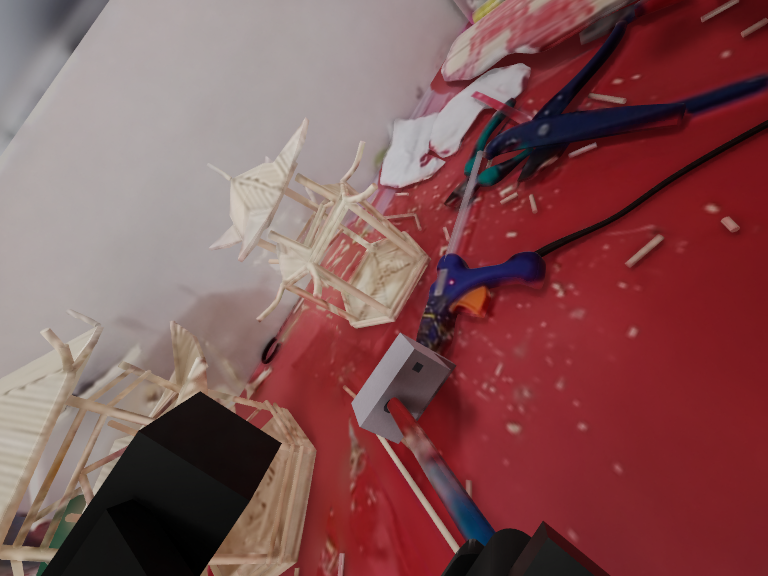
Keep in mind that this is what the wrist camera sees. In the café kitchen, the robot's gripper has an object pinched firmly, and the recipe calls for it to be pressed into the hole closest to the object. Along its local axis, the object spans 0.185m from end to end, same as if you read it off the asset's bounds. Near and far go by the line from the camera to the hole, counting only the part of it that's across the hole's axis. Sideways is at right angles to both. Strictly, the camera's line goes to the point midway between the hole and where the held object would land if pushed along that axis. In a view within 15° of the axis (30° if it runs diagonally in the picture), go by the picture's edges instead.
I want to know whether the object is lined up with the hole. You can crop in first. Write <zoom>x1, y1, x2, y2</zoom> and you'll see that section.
<zoom>340, 360, 440, 460</zoom>
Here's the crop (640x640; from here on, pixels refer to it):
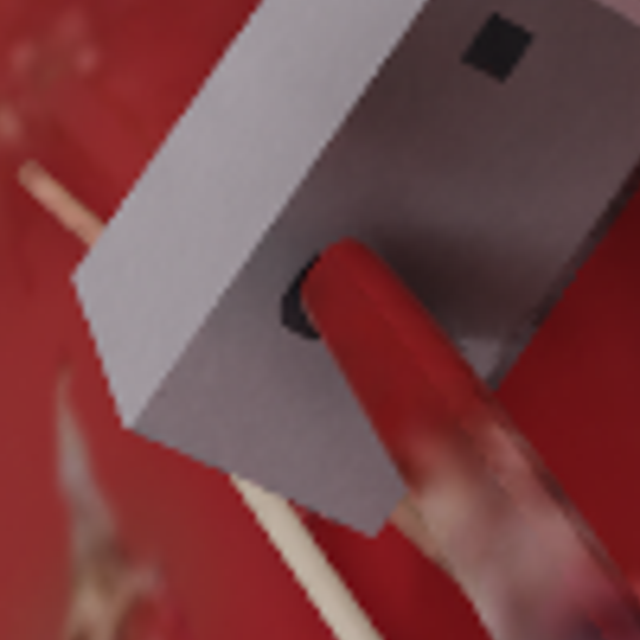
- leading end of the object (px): (338, 277)
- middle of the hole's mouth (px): (326, 293)
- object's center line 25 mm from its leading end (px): (436, 419)
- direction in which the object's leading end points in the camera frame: [-0.37, -0.27, 0.89]
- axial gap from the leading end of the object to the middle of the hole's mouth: 4.2 mm
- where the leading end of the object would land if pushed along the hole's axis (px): (327, 256)
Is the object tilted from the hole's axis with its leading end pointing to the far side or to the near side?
near side
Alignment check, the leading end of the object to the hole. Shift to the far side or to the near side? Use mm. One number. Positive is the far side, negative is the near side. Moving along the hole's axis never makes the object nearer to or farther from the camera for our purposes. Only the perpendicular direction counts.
4.3
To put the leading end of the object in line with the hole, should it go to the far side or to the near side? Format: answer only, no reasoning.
far side
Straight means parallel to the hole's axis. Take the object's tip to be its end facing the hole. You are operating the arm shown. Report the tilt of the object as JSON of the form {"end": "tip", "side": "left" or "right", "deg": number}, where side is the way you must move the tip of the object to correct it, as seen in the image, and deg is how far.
{"end": "tip", "side": "right", "deg": 4.1}
